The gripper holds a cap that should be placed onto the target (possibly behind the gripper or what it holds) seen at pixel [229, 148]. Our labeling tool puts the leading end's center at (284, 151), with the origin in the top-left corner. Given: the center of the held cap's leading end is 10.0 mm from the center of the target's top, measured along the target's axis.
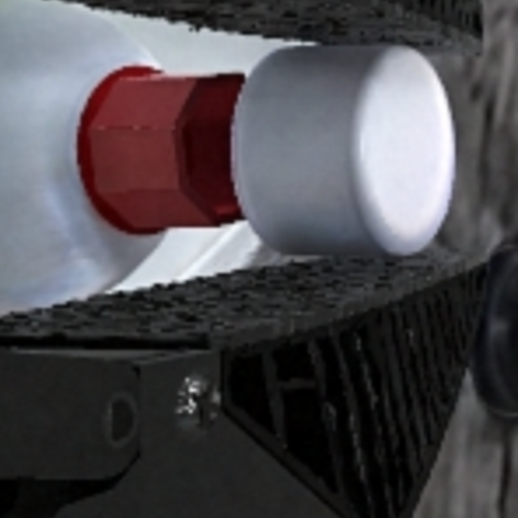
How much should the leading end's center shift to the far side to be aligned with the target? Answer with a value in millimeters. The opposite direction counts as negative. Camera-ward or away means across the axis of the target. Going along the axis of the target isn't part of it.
+3.7
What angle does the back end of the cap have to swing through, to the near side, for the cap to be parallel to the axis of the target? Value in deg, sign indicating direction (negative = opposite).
+8.9
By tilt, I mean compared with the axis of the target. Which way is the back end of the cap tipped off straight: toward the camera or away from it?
The back end is tipped away from the camera.
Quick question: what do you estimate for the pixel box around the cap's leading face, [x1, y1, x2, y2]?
[225, 46, 336, 256]
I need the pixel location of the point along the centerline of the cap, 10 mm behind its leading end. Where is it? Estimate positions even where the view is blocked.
(372, 151)
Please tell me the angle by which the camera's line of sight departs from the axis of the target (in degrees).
50.7
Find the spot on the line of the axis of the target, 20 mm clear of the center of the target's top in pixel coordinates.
(385, 145)
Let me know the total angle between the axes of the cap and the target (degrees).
8.9
